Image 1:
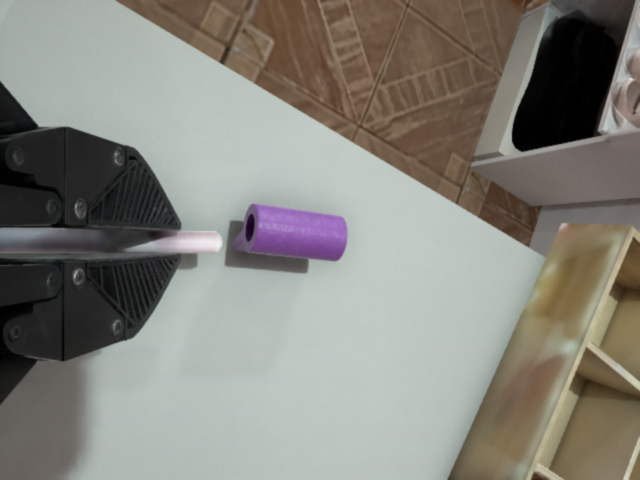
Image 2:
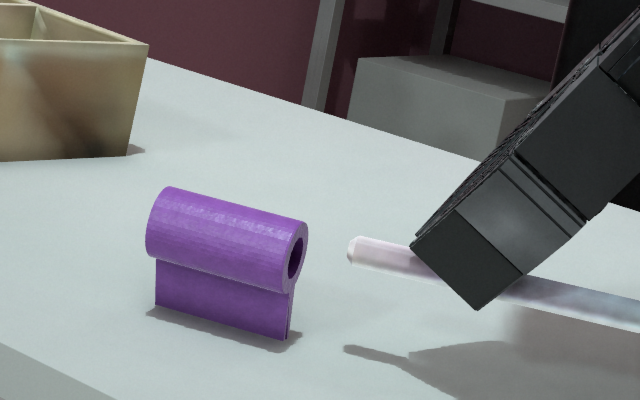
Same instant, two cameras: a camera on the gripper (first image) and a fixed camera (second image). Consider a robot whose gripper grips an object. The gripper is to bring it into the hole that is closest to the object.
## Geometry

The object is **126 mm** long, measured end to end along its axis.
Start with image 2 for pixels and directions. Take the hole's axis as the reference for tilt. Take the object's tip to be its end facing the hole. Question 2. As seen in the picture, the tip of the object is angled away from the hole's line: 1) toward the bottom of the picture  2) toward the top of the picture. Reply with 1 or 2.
1

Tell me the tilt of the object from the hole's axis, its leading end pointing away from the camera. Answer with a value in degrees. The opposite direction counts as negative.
-5

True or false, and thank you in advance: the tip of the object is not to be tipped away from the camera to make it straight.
False

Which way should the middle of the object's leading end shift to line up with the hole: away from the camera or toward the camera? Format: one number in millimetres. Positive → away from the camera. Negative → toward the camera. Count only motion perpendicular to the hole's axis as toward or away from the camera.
-6.1

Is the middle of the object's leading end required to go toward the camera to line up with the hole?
yes

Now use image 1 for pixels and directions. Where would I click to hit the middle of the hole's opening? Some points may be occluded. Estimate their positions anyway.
(249, 227)

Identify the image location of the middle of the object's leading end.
(220, 242)

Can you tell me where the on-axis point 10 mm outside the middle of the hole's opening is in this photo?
(227, 224)

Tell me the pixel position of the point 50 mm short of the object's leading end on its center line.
(86, 240)

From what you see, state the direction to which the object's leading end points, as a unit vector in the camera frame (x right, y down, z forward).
[0.90, 0.01, 0.43]

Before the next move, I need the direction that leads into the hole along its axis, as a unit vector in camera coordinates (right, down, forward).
[0.90, 0.11, 0.42]

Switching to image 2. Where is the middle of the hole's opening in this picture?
(295, 258)

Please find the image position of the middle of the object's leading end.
(349, 249)

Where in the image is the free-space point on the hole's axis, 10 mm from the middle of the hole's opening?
(328, 267)

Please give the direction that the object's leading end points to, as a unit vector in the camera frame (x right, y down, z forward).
[-0.96, -0.22, 0.16]

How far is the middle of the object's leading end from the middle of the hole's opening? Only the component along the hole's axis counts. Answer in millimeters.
12.9 mm

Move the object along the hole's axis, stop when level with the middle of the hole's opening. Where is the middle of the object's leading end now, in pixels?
(306, 237)

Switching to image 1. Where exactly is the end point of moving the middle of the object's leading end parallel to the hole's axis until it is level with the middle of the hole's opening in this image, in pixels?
(251, 245)

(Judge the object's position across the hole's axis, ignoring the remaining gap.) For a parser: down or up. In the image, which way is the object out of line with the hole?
down

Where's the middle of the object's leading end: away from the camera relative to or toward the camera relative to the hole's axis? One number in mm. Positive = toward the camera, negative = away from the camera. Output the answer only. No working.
4.7

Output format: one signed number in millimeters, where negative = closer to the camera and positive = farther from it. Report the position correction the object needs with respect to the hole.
4.7
